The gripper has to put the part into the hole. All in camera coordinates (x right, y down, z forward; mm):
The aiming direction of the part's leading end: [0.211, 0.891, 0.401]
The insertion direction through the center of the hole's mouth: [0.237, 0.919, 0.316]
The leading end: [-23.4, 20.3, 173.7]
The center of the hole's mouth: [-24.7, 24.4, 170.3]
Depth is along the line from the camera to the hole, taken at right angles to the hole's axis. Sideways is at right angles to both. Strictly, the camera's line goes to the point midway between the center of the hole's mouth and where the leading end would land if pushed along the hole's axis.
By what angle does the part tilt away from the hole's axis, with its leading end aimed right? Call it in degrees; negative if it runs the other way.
-0.1
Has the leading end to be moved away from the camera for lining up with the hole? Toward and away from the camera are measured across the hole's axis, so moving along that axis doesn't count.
no
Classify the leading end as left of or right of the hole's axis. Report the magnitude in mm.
3.0 mm right
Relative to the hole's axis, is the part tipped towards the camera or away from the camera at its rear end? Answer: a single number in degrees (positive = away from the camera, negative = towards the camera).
-5.4
